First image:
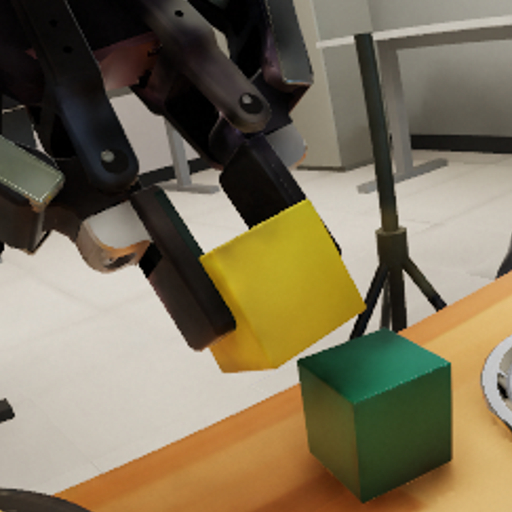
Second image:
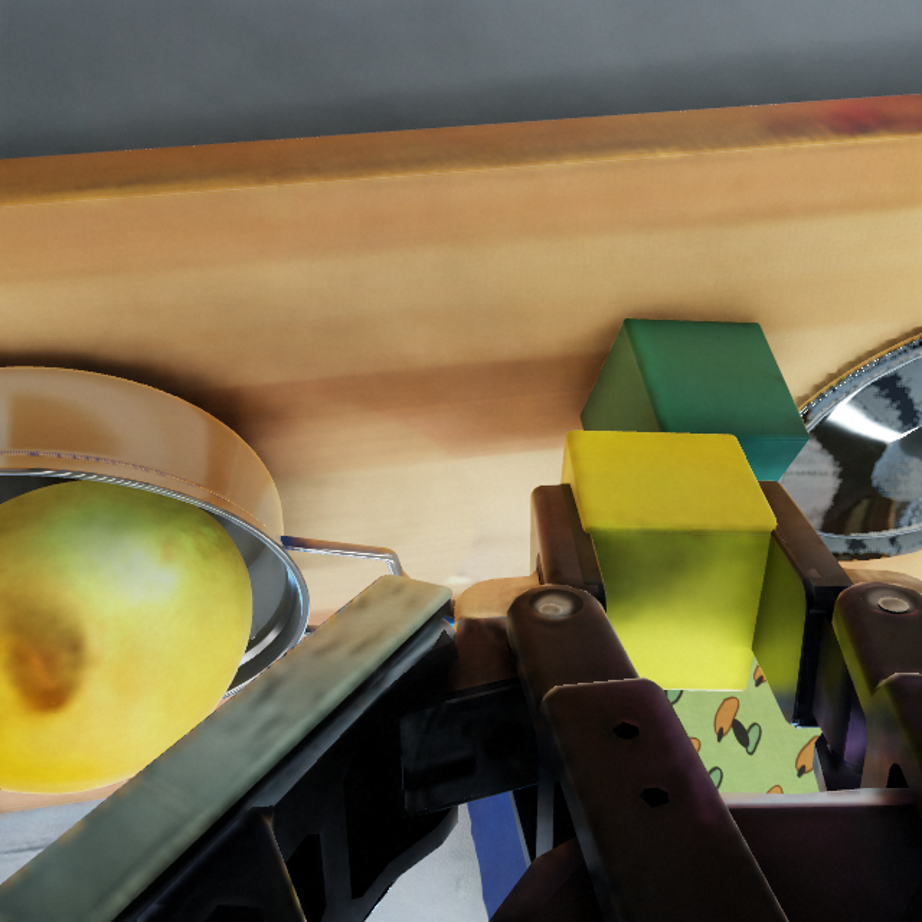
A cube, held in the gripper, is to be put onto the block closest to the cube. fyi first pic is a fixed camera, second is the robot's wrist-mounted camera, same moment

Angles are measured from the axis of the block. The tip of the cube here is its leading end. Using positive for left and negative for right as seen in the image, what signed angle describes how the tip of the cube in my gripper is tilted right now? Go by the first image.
-20°
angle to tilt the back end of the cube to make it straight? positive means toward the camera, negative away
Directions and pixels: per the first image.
+13°
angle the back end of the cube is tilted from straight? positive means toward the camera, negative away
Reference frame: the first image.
-13°
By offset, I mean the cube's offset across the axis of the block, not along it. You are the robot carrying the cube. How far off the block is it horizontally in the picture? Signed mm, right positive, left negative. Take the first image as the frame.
-19.2 mm
